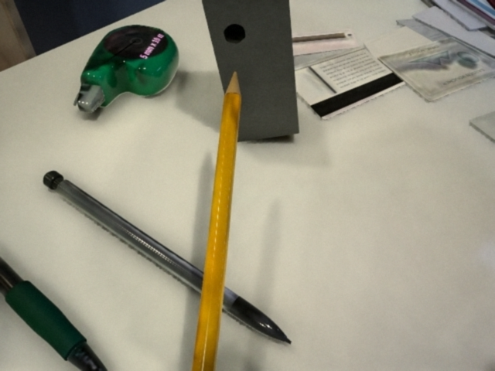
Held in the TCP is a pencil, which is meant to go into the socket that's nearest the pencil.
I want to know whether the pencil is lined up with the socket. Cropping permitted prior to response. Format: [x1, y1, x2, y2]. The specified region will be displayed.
[160, 0, 320, 160]
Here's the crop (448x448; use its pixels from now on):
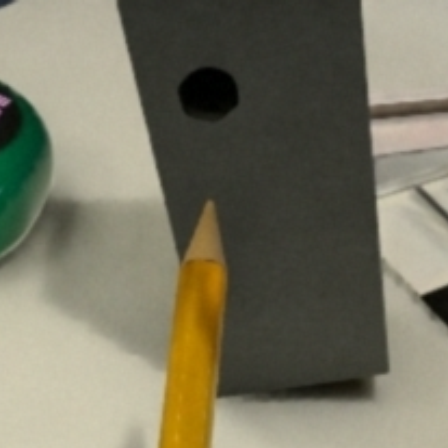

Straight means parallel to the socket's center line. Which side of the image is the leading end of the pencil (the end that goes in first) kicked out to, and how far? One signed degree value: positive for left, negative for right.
-7°

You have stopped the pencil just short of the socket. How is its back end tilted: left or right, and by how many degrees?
Left, 7°

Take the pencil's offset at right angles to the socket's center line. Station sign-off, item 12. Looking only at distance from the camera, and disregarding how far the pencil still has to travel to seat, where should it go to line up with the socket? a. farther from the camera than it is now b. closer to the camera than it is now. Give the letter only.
b

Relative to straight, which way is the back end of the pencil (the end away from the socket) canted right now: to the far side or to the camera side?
Far side

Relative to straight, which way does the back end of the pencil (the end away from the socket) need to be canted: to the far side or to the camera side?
Camera side
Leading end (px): (210, 201)
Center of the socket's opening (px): (208, 95)
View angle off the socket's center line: 31°
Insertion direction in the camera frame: [-0.05, -0.77, 0.64]
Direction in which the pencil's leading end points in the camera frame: [0.07, -0.89, 0.45]
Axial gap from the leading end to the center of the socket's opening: 27.1 mm
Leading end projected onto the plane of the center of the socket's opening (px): (205, 105)
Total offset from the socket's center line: 1.9 mm
